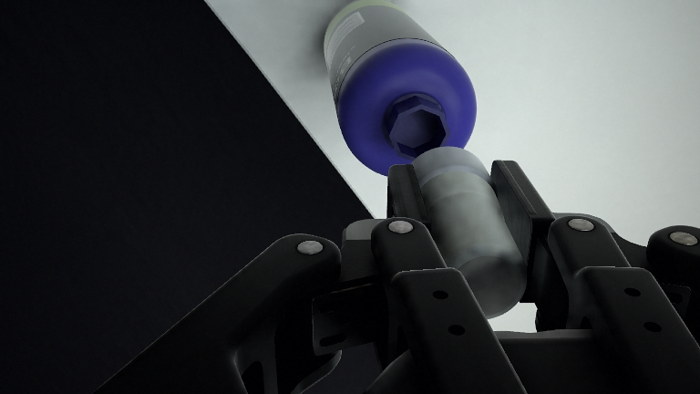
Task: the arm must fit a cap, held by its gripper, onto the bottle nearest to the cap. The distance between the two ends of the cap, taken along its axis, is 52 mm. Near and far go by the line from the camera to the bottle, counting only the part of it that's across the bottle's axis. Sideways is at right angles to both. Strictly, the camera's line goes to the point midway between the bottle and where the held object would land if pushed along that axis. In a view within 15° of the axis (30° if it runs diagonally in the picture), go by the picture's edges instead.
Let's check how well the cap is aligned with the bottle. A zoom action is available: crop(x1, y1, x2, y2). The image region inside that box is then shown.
crop(270, 30, 590, 350)
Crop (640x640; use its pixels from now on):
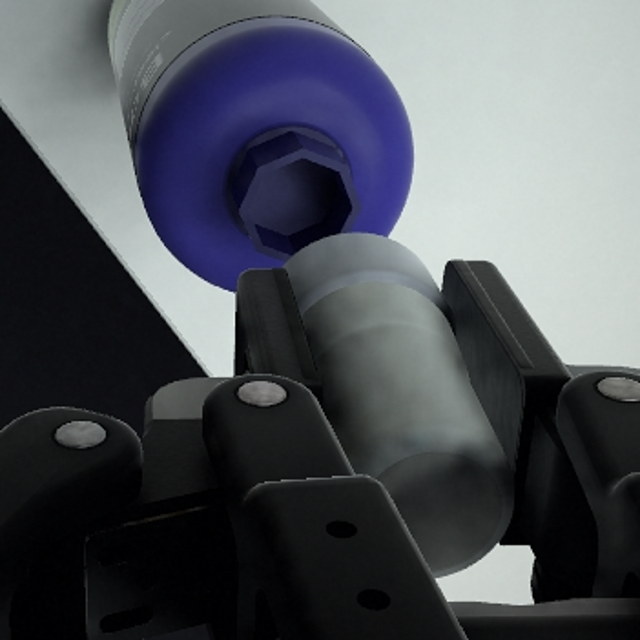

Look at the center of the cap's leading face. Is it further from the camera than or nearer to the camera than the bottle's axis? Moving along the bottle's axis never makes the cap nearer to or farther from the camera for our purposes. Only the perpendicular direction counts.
further

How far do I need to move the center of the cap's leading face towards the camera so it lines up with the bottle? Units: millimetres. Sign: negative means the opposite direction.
+6.0

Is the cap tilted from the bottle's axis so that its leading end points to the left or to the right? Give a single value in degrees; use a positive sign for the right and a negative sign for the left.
+3

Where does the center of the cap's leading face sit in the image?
[349, 314]

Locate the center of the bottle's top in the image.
[300, 208]

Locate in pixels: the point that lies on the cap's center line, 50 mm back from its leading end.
[427, 506]

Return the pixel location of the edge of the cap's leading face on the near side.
[309, 242]

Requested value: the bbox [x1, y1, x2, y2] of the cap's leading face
[261, 231, 437, 392]

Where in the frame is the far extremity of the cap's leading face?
[386, 382]

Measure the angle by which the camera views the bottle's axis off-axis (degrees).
21°

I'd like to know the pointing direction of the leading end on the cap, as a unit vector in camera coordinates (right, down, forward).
[-0.03, -0.42, 0.91]

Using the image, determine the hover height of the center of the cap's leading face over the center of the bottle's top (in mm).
29.6 mm
